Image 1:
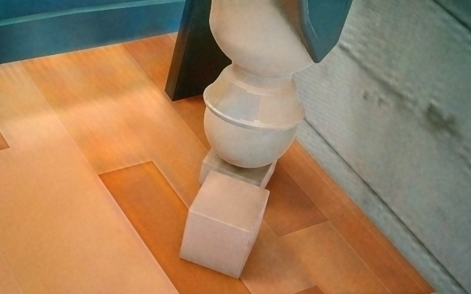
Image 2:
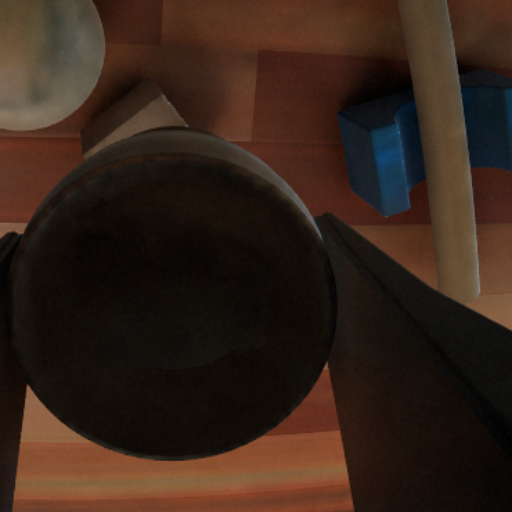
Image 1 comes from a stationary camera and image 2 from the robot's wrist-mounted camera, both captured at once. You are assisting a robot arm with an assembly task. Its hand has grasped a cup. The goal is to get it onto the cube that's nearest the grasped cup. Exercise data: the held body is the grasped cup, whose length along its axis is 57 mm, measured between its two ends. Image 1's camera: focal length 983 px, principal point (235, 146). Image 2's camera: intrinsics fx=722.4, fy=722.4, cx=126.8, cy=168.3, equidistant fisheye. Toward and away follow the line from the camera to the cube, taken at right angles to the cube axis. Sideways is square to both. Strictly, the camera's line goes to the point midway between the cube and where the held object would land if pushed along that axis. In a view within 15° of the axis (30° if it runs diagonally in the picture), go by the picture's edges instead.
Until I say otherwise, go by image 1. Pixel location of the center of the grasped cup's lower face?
(253, 107)
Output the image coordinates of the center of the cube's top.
(230, 199)
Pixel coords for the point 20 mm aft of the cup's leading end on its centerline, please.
(263, 62)
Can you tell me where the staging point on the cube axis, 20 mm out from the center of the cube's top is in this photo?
(238, 165)
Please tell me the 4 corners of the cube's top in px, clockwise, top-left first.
(211, 168), (270, 190), (250, 232), (187, 209)
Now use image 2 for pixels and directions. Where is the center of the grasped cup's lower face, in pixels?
(174, 220)
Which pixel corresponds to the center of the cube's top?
(152, 164)
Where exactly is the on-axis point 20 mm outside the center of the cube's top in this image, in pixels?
(162, 185)
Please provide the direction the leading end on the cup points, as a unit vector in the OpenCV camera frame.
[0.07, -0.17, 0.98]
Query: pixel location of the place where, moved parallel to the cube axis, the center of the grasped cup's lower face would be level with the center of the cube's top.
(148, 159)
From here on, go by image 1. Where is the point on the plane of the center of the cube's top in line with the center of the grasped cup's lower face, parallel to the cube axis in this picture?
(231, 196)
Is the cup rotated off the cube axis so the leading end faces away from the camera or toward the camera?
toward
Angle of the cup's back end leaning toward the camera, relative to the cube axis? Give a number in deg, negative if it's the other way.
-11
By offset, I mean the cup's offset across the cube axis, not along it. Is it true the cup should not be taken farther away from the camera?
Yes
